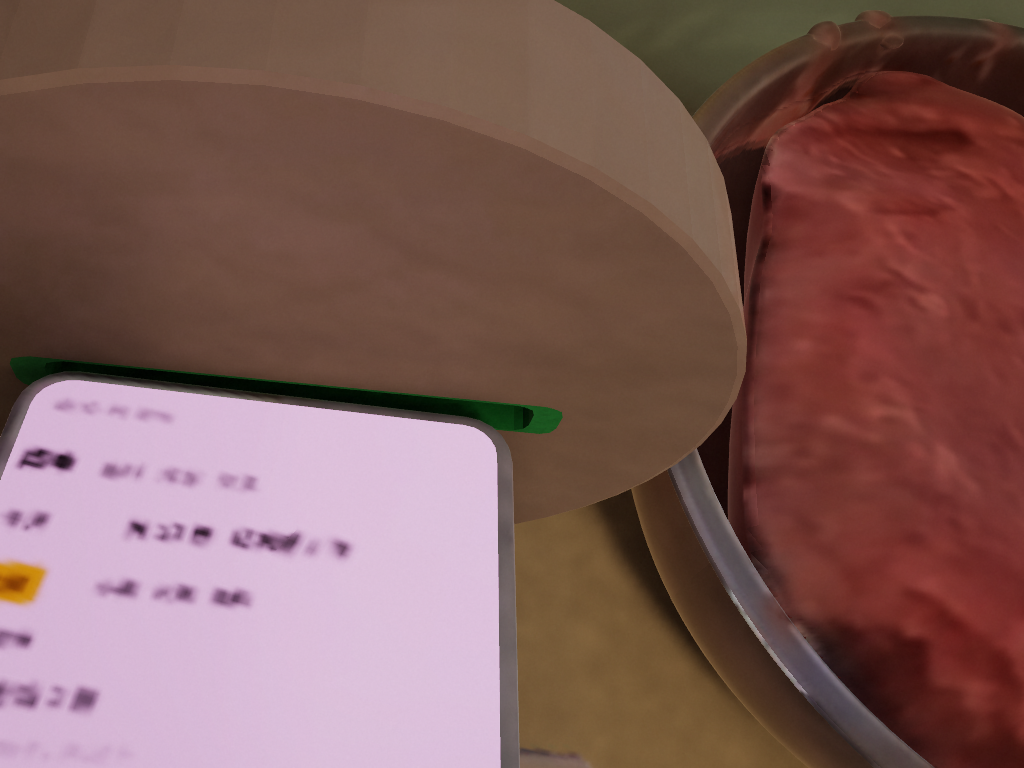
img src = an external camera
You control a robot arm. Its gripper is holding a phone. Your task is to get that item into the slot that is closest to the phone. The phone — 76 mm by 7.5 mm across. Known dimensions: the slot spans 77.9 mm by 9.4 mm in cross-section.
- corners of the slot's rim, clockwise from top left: [40, 359], [537, 407], [525, 431], [52, 386]

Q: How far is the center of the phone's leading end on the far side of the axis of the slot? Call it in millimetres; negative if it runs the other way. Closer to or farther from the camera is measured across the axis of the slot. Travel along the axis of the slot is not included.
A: -0.8

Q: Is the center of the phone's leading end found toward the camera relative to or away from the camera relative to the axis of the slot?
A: toward
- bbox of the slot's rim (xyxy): [40, 359, 537, 431]
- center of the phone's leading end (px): [279, 403]
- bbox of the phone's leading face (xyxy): [49, 363, 494, 440]

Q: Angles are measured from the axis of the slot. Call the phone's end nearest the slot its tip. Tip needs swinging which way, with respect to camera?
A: Toward the camera.

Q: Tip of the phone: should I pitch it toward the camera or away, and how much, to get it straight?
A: Toward, 13°
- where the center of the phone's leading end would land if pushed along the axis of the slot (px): [280, 393]
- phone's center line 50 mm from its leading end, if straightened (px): [237, 728]

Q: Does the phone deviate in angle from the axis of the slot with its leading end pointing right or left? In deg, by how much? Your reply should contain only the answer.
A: right, 2°

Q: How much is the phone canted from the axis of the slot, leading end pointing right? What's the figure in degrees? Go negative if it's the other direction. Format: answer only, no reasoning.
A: 2

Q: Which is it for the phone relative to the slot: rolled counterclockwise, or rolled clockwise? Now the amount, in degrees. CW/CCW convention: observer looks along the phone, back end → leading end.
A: 0°

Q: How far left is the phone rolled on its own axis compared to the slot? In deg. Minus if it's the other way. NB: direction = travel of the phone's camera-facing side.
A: 0
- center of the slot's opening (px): [299, 397]
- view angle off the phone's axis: 51°
